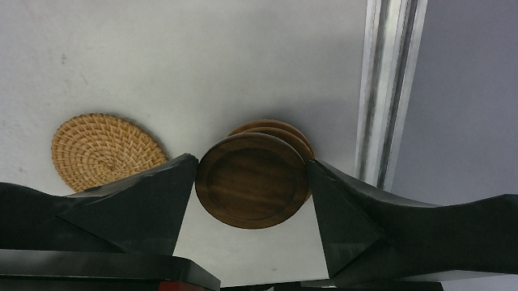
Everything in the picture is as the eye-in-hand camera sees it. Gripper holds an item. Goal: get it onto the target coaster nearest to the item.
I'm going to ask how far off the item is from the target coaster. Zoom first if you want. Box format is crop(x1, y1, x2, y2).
crop(140, 70, 340, 270)
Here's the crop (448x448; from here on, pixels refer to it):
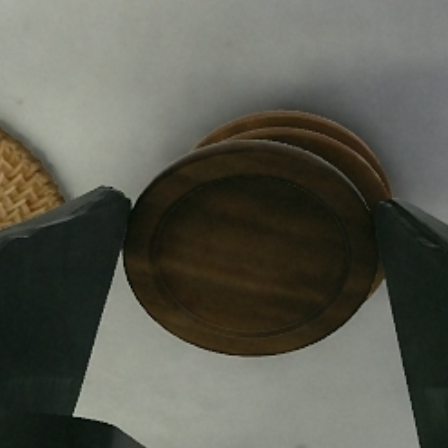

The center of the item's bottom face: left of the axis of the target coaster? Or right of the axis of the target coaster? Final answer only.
Left

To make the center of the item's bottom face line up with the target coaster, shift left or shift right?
Right

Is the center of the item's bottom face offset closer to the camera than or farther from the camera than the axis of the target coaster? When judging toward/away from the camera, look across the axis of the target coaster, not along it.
Closer

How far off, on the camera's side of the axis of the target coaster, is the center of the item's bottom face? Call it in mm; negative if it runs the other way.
2

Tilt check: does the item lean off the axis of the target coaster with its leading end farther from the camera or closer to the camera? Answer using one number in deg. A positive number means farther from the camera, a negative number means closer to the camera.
-1.2
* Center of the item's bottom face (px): (251, 252)
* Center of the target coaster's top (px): (280, 244)
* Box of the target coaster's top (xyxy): [162, 132, 397, 334]
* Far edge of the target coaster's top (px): (279, 335)
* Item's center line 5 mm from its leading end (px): (251, 261)
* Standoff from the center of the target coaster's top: 8 mm
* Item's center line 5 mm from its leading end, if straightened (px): (251, 260)
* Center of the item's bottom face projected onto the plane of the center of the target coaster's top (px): (251, 241)
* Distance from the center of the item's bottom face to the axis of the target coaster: 11 mm
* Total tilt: 1.2°
